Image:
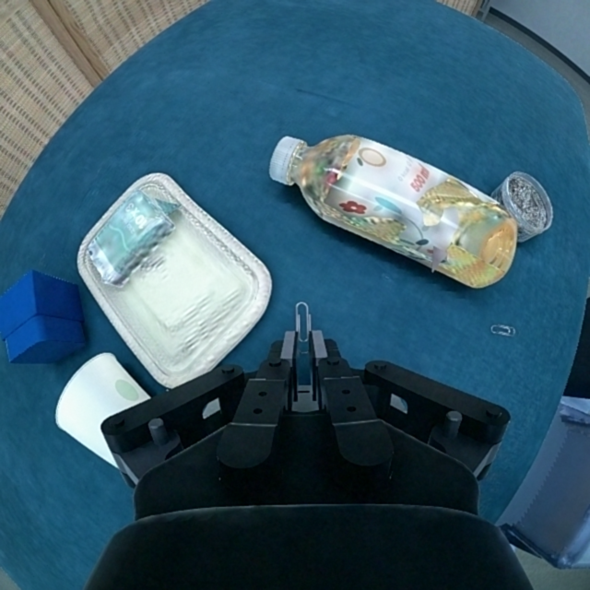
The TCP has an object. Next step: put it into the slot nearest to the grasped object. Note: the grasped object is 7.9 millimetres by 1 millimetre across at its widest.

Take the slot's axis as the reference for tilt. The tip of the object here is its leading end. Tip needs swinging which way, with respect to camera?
Away from the camera.
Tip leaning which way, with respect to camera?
Toward the camera.
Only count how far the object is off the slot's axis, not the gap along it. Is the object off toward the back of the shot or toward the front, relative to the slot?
Toward the front
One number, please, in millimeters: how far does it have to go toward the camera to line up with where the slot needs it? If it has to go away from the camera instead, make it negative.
-4.6 mm
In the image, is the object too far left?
No
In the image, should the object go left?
Yes
